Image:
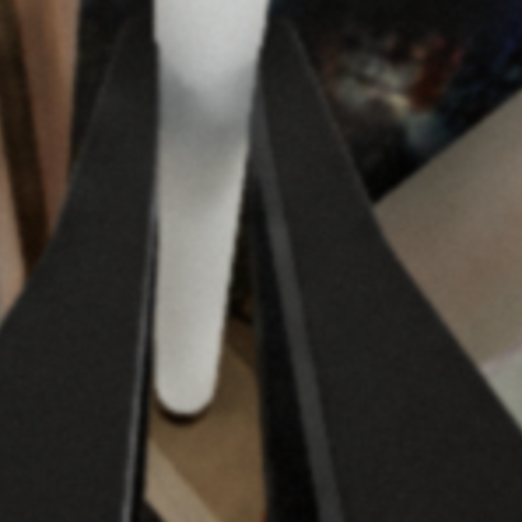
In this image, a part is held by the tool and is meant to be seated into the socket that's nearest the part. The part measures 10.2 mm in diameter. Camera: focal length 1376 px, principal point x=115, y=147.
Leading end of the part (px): x=185, y=385
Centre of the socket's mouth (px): x=182, y=396
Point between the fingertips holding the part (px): x=204, y=48
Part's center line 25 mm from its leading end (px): x=187, y=344
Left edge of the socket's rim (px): x=152, y=396
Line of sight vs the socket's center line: 13 deg
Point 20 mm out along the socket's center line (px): x=190, y=372
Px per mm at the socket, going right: 5.4
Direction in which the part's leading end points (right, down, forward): [0.03, 0.42, 0.91]
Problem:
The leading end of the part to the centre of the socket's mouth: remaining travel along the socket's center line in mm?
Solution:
Hard to tell from nearly end-on: roughly 0 to 17 mm. A side view would settle it.
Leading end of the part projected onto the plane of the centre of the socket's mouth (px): x=181, y=397
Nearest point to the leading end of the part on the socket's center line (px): x=186, y=385
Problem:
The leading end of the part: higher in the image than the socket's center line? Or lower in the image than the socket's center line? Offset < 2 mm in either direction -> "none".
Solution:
none
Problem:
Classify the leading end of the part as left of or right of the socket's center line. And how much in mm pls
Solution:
0.2 mm left
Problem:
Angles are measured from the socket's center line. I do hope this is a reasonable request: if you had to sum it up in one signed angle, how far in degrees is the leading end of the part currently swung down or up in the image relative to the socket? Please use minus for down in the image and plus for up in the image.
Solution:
-3°
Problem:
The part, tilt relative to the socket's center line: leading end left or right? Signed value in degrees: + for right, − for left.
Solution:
3
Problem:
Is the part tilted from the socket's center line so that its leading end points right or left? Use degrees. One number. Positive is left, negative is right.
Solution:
-3
